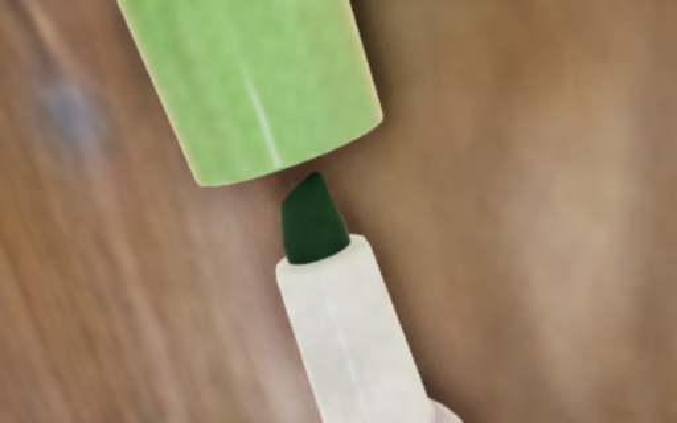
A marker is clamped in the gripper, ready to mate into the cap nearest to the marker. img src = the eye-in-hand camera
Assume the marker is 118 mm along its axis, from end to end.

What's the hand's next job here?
It's lined up and straight, so push it straight in.
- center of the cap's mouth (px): (290, 149)
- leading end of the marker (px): (301, 173)
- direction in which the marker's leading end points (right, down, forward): [-0.31, -0.92, -0.24]
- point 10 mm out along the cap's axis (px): (332, 262)
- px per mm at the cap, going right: 12.6
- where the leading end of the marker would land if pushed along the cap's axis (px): (293, 152)
